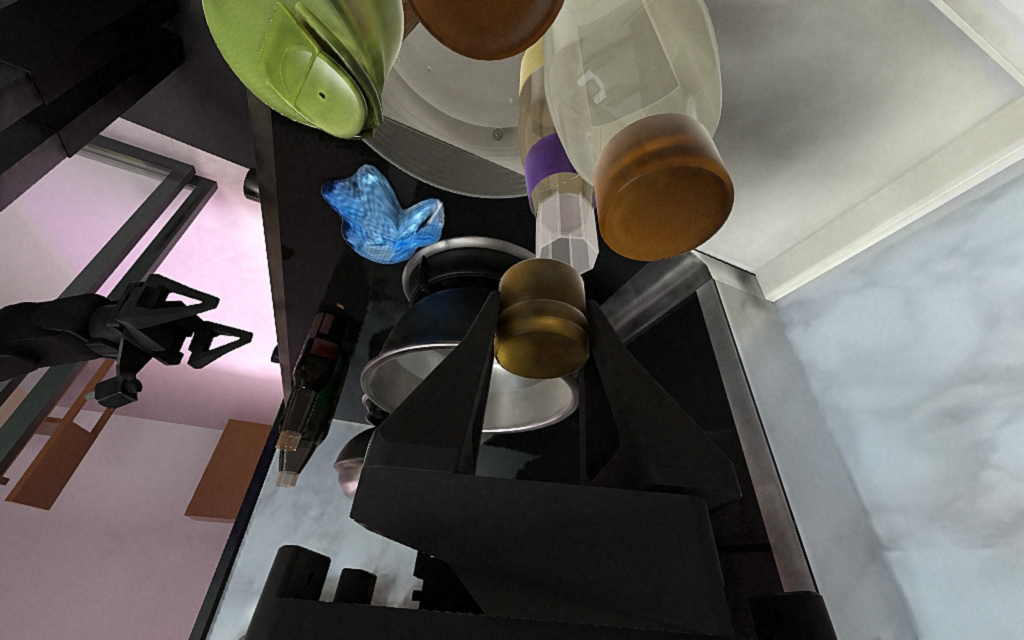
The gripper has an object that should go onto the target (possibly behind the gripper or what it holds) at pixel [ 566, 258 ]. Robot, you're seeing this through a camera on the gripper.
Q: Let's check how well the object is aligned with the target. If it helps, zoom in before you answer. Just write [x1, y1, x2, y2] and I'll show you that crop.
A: [430, 160, 680, 410]
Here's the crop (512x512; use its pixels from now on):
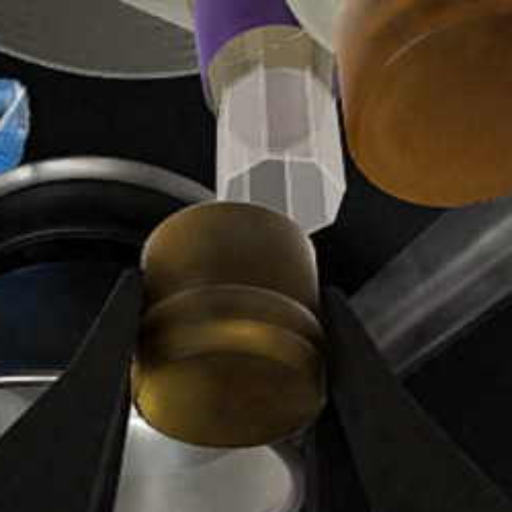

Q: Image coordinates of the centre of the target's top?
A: (279,201)

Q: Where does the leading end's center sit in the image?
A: (227,262)

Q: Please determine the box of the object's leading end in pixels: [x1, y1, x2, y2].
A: [141, 198, 314, 315]

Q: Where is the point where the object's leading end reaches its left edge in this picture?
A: (142,265)

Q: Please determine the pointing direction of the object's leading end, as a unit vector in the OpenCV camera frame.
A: [0.05, -0.79, 0.61]

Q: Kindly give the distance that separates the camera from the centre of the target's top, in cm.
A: 17.4 cm

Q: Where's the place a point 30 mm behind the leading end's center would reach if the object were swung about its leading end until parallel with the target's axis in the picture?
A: (228,394)

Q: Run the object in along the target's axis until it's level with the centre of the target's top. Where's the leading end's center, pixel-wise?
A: (227,181)

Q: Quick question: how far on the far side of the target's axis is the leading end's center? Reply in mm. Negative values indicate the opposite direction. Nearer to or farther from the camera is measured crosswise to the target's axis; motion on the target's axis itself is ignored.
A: -6.9

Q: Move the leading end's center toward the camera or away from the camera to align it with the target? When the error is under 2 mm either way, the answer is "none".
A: Away

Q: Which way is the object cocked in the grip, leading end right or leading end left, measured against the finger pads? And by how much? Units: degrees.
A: Left, 1°

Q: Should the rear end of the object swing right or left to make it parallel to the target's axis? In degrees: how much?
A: 0°

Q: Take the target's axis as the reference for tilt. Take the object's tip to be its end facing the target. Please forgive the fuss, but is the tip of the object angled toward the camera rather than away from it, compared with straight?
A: No

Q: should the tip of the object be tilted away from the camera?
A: no
